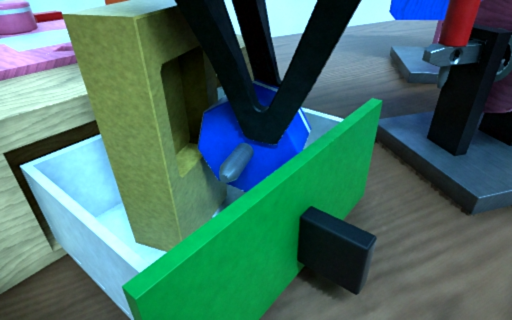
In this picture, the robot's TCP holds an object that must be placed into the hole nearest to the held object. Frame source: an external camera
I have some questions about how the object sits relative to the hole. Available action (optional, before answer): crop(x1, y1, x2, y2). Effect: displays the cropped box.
crop(110, 0, 320, 210)
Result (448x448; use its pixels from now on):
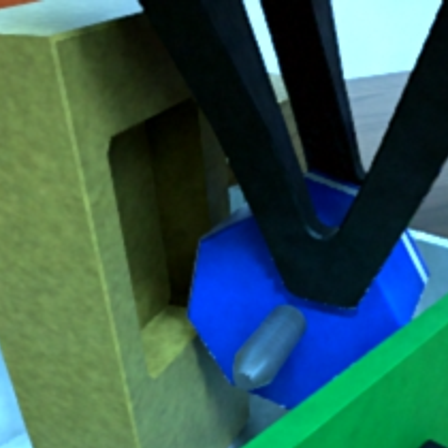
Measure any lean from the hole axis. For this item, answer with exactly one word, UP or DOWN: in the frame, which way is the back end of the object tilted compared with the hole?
DOWN
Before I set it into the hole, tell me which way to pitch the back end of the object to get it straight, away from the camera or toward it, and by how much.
Toward the camera by 8°
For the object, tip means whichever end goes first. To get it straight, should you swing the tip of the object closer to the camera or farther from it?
farther
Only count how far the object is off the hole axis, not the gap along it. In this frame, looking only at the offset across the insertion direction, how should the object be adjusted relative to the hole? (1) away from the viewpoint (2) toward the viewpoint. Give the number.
2
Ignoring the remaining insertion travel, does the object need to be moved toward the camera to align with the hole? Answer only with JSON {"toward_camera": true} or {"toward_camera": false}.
{"toward_camera": true}
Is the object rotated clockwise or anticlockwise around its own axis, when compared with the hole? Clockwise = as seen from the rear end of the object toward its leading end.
Clockwise
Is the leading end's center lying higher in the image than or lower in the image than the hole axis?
Lower
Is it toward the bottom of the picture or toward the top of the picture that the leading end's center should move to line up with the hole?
Up
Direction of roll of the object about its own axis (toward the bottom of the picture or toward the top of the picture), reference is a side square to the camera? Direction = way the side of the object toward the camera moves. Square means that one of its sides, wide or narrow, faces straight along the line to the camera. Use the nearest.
Down
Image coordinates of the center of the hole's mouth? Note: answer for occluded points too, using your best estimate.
(173, 240)
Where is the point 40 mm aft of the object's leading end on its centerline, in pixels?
(387, 325)
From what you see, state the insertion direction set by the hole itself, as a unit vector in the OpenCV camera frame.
[-0.94, -0.17, 0.30]
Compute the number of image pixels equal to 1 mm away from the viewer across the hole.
2.6
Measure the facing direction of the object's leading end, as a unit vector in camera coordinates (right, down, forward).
[-0.92, -0.38, 0.14]
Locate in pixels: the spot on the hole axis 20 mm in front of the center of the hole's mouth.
(264, 253)
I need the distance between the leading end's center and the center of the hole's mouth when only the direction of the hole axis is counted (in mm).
3.2 mm
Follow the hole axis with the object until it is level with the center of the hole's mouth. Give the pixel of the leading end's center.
(203, 255)
